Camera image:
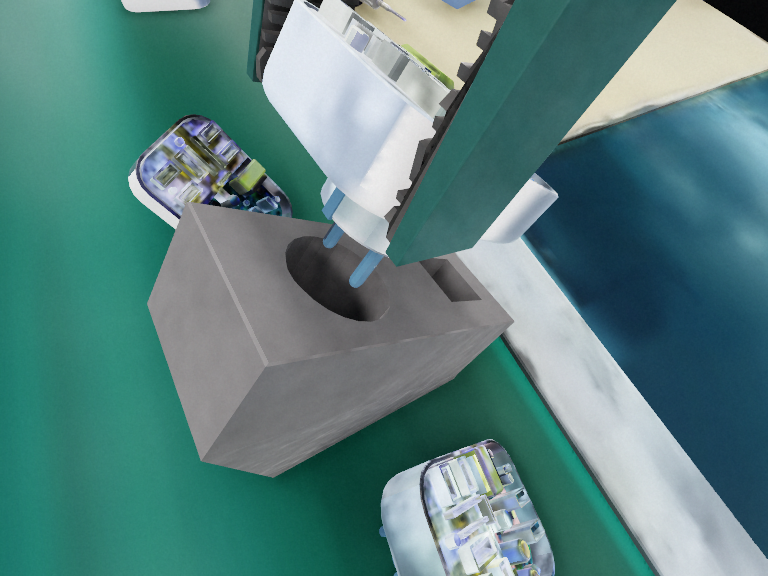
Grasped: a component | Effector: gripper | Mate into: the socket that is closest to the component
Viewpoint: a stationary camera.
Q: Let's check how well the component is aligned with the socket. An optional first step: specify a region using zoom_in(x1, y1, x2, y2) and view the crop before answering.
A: zoom_in(170, 50, 470, 350)
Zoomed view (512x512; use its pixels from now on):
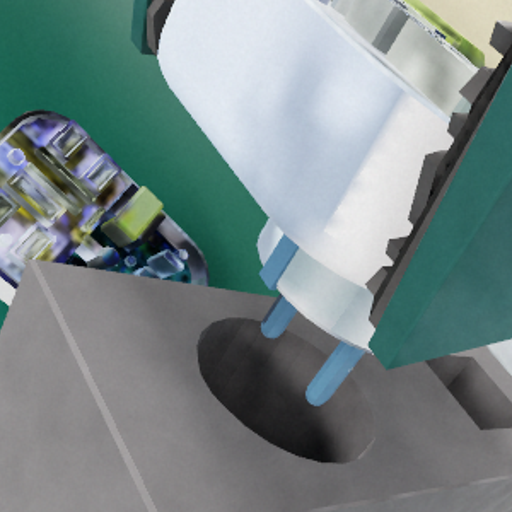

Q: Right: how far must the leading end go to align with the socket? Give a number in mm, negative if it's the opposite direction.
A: 3

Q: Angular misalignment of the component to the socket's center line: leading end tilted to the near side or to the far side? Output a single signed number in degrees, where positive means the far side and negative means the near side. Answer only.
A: 0

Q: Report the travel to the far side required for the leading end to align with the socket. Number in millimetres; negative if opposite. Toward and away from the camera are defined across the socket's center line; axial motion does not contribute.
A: -3

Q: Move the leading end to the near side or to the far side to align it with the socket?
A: Near side

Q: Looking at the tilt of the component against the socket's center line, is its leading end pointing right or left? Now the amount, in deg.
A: 0 degrees

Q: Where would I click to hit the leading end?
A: (288, 367)

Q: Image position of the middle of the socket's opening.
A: (291, 385)

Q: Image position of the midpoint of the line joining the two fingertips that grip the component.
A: (310, 171)

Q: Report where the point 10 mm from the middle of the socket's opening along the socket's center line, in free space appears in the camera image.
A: (317, 349)

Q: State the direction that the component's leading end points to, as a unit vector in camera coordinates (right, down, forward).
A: [-0.56, 0.68, 0.47]

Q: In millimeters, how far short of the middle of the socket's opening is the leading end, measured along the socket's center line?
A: 1 mm

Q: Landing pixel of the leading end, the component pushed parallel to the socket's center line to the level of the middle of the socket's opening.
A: (286, 371)
